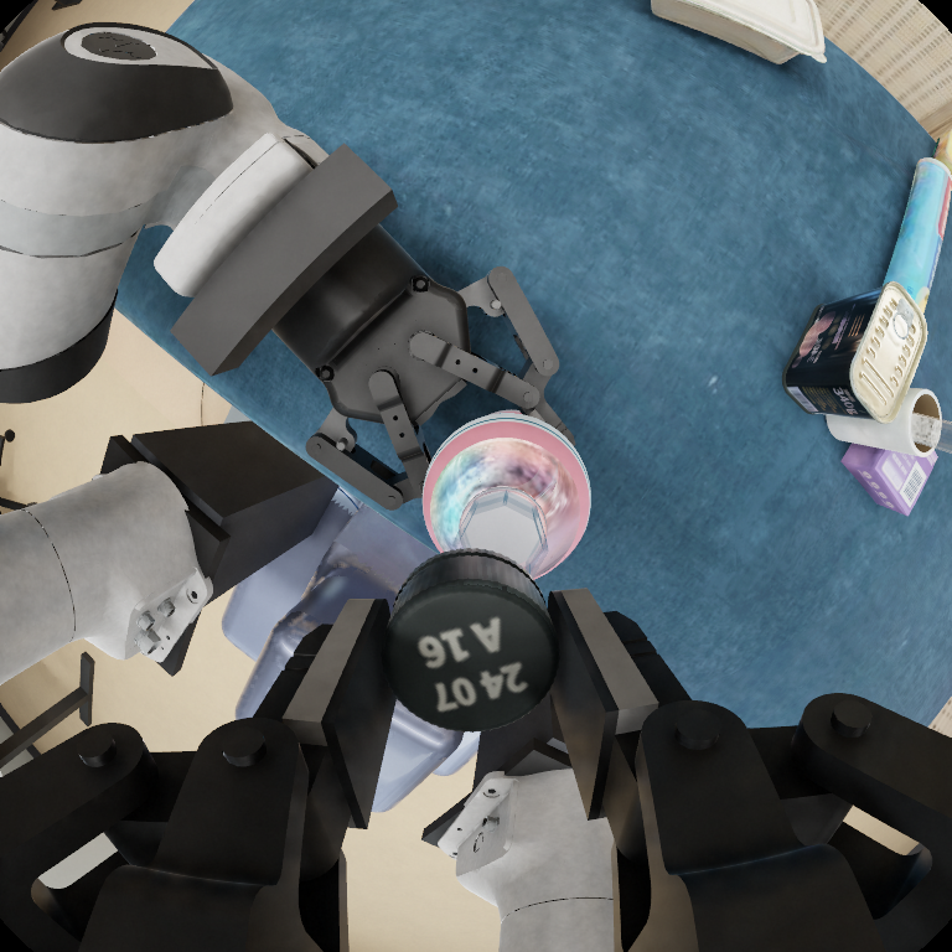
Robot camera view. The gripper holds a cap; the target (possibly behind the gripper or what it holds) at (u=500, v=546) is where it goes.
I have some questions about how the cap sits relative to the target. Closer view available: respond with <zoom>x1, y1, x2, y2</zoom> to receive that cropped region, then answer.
<zoom>380, 500, 650, 770</zoom>
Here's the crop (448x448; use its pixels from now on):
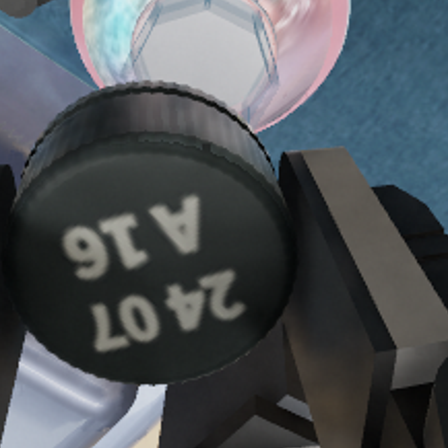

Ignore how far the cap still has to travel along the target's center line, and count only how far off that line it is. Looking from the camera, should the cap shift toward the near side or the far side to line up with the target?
Near side

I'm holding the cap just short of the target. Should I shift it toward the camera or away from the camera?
I should shift it toward the camera.

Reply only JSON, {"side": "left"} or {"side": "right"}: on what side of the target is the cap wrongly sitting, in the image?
{"side": "left"}

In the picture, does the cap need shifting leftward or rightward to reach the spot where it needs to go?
It needs shifting rightward.

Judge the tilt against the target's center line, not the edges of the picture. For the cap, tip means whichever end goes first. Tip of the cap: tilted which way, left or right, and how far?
6° to the left

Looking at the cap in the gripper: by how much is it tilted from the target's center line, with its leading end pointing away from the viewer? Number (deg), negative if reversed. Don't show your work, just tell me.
4
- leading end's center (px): [148, 200]
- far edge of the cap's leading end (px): [130, 305]
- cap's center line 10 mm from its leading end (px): [149, 238]
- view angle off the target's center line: 19 degrees
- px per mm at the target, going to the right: 6.2
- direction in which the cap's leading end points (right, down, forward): [-0.02, -0.10, 0.99]
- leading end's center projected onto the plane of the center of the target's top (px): [171, 104]
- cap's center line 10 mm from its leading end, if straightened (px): [138, 242]
